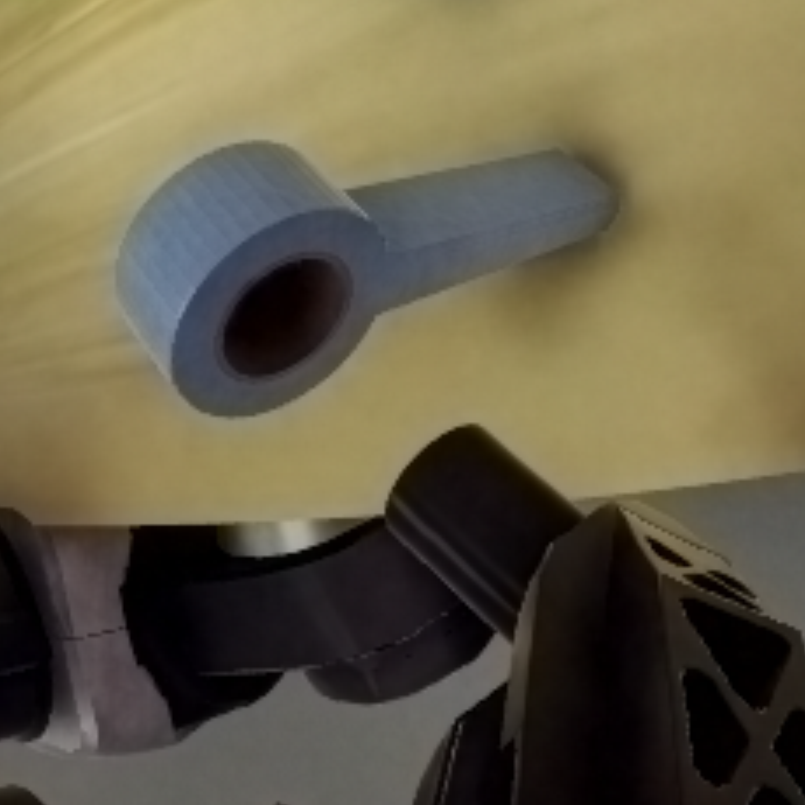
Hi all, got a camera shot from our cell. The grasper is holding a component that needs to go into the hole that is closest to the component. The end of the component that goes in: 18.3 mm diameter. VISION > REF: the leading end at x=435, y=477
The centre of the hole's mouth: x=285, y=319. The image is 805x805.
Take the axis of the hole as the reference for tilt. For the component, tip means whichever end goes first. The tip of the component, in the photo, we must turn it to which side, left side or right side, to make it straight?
right
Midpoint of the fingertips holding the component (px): x=611, y=581
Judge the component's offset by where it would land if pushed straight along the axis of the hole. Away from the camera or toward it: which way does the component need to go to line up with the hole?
toward
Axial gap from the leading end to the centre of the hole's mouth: 33.8 mm
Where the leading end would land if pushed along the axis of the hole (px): x=293, y=321
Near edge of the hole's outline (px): x=254, y=283
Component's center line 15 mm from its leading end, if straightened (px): x=512, y=555
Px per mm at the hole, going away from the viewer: 4.2
